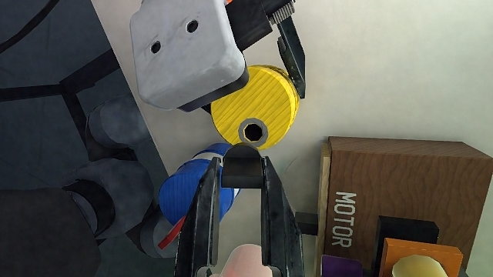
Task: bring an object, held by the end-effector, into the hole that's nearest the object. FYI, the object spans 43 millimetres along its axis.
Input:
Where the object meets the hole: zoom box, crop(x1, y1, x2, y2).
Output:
crop(180, 90, 280, 190)
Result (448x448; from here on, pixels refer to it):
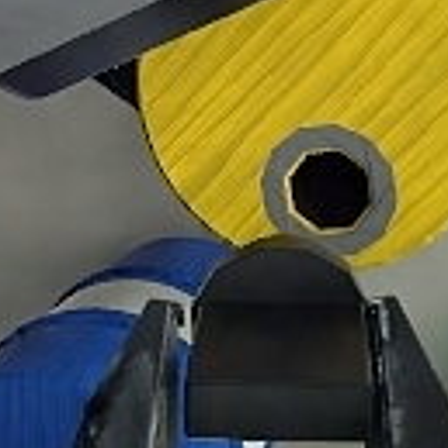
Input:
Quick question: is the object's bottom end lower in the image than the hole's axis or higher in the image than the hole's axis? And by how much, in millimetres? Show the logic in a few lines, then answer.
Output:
Leading end at (284, 262), hole at (328, 192)
Gap along the axis ≈ 24.0 mm
Pushed straight in, it lands at (323, 216)
Its miss has a component of 24.0 px down in the image
Scale that way ≈ 5.93 px/mm
Offset = 24.0 / 5.93 = 4.0 mm
Final answer: 4.0 mm lower
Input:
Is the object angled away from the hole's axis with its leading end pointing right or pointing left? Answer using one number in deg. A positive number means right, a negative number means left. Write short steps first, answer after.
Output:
Leading end at (284, 262)
30 mm back along its center line: (280, 358)
If it were straight, that would be at (217, 343)
The difference has a component of 60.8 px right
At about 8.28 px/mm, that's 60.8 / 8.28 = 7.3 mm
Its back end leans asin(7.3 / 30) = 14° that way, so its leading end points left
Final answer: -14
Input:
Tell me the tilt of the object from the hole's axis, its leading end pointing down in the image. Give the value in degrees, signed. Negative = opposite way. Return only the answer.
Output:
-3
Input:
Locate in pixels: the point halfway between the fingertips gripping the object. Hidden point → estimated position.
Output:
(281, 296)
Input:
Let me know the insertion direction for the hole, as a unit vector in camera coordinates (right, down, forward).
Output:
[0.25, -0.28, 0.93]
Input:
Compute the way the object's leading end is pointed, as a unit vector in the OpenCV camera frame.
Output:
[0.01, -0.33, 0.94]
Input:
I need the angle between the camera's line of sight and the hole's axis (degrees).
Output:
20
